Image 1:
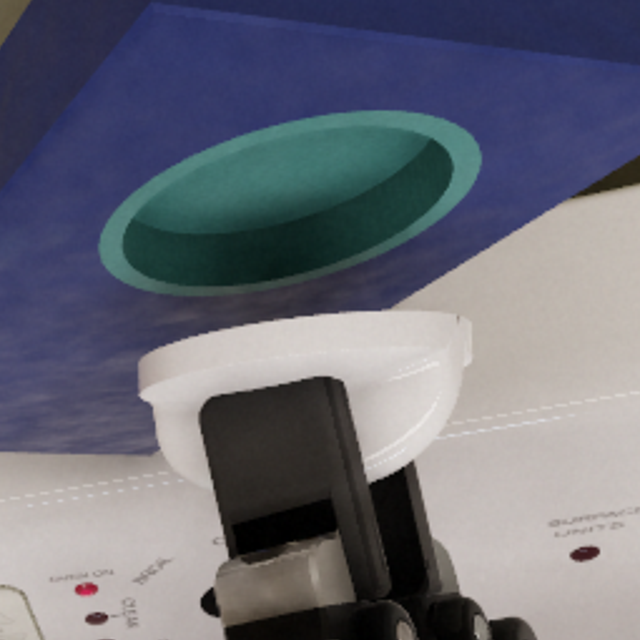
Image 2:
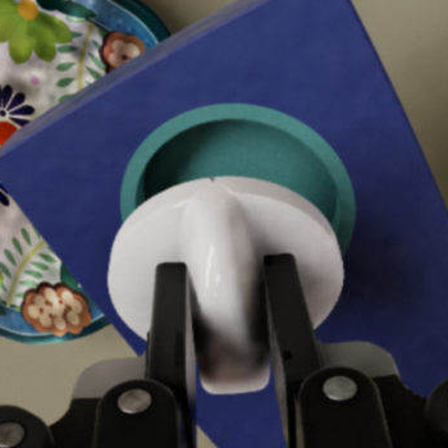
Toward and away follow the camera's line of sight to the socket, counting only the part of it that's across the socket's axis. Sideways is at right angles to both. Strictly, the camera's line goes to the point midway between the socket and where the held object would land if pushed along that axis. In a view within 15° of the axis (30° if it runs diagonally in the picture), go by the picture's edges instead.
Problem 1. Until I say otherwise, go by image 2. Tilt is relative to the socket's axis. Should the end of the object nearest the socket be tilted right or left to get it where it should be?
right
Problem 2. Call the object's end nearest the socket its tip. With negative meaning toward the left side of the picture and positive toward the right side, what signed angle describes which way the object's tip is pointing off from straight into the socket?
-8°
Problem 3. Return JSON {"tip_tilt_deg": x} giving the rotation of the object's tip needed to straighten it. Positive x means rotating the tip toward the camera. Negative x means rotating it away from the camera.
{"tip_tilt_deg": -8}
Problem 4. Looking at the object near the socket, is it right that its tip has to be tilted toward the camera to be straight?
No
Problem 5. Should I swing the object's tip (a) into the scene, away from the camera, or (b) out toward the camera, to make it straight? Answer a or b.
a
